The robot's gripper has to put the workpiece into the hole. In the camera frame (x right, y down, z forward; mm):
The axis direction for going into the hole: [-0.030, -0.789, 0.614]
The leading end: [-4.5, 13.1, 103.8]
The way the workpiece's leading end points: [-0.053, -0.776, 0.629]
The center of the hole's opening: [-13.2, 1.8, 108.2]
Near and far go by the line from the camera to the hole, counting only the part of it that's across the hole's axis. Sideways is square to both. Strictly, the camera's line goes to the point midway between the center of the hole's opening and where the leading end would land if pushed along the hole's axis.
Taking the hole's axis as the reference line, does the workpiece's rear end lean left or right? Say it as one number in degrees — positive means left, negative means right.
-1

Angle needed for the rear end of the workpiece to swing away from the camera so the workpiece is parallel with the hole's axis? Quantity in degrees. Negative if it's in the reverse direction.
1

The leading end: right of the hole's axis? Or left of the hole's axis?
Right

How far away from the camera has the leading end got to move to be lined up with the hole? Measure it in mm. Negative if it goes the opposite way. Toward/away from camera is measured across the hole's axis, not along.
-2.8
